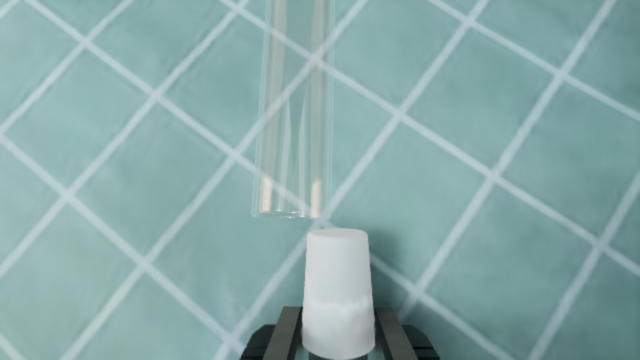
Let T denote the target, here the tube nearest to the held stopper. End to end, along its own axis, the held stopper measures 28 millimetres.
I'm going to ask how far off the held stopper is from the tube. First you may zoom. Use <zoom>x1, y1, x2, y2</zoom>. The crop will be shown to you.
<zoom>140, 60, 440, 360</zoom>
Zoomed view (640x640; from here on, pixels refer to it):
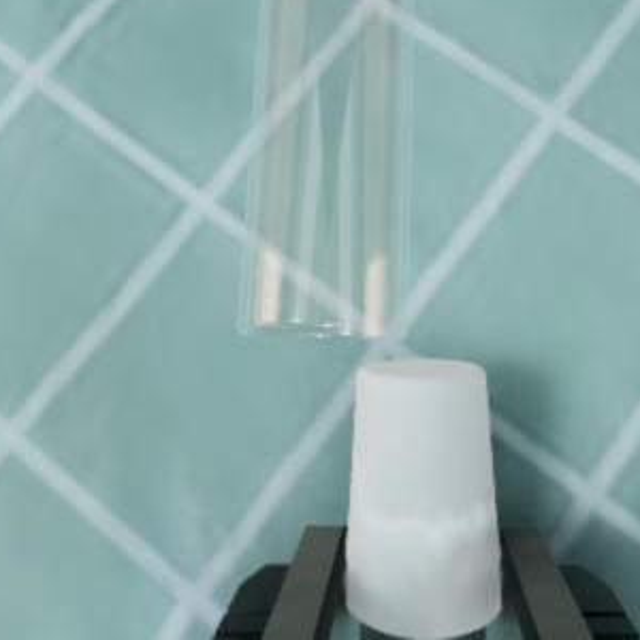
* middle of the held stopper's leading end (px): (421, 366)
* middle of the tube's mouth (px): (323, 335)
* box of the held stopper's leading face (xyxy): [356, 357, 485, 378]
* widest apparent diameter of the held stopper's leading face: 129 px
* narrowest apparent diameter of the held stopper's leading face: 20 px
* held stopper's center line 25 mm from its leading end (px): (422, 570)
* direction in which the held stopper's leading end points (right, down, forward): [-0.01, -1.00, 0.02]
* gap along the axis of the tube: 0.33 cm
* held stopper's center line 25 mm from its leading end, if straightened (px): (418, 584)
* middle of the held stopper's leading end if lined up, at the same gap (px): (322, 363)

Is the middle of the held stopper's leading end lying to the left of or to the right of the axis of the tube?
right

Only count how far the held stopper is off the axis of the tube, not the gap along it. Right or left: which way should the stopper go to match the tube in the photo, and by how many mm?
Left, 11.9 mm

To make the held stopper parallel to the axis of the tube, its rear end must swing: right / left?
left

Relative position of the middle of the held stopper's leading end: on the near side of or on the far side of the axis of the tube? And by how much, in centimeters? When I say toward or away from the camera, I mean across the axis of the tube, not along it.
Hard to tell from this view: somewhere between 0.30 cm to the near side and 0.80 cm to the far side. I'd look again from closer, or from another side.

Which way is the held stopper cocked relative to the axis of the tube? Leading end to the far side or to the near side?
near side
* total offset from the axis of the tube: 1.28 cm
